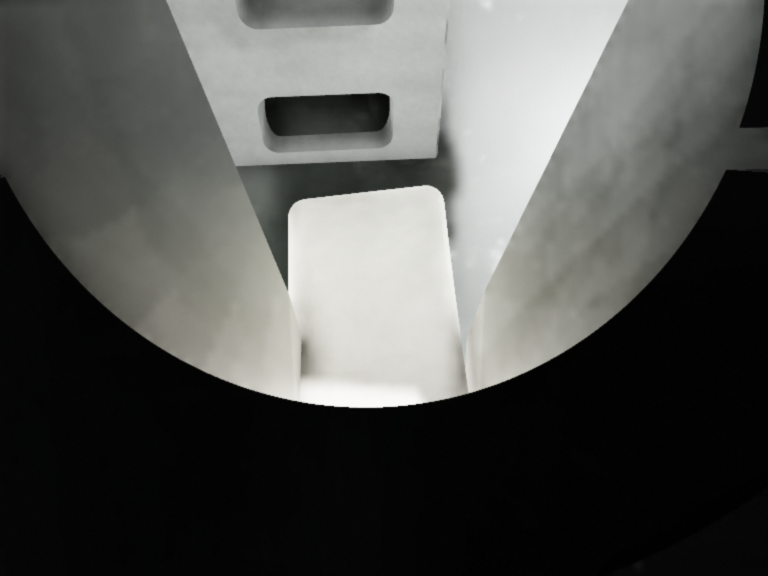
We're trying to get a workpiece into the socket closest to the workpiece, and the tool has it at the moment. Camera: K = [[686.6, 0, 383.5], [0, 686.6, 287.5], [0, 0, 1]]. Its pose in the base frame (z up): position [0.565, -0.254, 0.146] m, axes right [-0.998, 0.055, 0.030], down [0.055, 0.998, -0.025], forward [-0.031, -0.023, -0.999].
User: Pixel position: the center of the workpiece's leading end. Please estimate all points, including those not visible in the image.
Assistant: (367, 207)
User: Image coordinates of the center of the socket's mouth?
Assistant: (326, 124)
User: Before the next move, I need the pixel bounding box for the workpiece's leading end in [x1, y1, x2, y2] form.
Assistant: [287, 177, 440, 235]
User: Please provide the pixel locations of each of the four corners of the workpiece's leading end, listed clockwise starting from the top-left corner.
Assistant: (287, 195), (437, 177), (440, 219), (303, 235)
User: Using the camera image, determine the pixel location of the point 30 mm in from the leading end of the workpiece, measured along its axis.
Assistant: (379, 374)
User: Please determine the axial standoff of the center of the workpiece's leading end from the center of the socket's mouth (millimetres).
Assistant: 28.1 mm
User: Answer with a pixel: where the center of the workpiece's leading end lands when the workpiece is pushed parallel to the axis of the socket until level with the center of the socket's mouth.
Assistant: (361, 98)
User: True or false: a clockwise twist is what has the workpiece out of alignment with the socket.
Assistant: False
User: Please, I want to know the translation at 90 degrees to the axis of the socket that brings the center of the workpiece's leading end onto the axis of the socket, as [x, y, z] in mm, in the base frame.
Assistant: [7.1, 3.3, -5.0]
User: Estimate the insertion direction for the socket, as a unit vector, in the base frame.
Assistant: [-0.01, -0.83, -0.56]
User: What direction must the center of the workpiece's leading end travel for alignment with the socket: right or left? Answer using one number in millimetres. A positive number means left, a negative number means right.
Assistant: 6.9
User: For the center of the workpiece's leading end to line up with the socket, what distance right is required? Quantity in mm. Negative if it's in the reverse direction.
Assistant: -6.9
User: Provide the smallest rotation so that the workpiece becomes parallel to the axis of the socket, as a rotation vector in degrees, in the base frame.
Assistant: [8, 0, -1]
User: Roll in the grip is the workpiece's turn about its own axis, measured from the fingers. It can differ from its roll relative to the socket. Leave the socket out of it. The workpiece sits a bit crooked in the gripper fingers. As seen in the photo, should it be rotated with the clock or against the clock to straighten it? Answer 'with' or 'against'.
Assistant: with
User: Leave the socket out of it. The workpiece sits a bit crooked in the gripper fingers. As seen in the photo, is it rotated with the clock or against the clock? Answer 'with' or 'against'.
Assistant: against
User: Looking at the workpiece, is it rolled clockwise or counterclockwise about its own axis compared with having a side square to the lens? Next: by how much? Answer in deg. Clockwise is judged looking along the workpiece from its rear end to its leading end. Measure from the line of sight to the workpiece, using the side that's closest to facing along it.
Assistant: counterclockwise, 5°
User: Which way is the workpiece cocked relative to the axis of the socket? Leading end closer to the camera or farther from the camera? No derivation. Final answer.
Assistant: closer
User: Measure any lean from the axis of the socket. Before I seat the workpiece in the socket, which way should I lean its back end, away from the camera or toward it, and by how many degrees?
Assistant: Toward the camera, by 8 degrees.
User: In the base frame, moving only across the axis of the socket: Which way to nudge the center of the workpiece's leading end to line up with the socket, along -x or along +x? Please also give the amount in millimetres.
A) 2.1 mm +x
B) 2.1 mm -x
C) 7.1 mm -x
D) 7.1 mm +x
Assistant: D
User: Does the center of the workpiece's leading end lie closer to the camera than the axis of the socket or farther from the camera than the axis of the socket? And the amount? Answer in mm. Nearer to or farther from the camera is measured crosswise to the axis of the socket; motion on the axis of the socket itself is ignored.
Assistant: closer, 6.2 mm
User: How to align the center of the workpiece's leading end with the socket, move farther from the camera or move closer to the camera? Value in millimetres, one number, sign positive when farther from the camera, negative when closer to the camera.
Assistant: 6.2
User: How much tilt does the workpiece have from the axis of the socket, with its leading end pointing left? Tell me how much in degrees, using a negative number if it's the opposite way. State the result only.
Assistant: 1
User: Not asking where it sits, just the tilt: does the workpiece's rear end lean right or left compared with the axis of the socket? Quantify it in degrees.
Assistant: right, 1°
